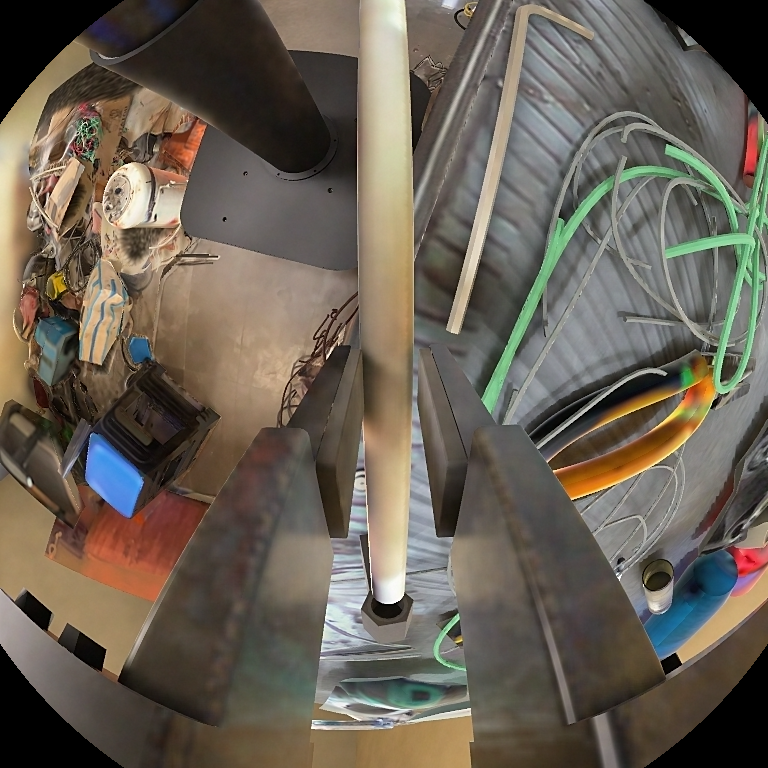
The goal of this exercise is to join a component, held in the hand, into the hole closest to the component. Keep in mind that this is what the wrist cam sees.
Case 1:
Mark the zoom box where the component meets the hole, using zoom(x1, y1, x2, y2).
zoom(330, 500, 470, 640)
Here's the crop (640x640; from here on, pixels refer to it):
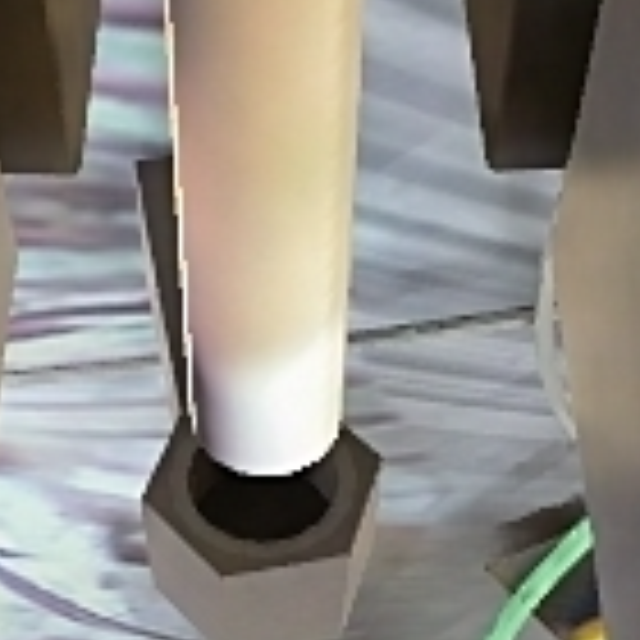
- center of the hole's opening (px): [262, 478]
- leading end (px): [266, 419]
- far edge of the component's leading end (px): [265, 363]
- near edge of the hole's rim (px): [263, 543]
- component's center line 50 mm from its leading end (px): [264, 70]
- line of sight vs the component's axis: 34°
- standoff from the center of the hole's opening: 10.8 mm
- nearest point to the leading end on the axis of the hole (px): [262, 432]
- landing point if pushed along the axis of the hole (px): [266, 466]
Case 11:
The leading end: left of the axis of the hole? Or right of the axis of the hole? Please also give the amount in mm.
right, 0.4 mm
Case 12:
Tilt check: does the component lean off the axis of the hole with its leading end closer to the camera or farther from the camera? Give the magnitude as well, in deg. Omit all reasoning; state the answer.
closer, 4°
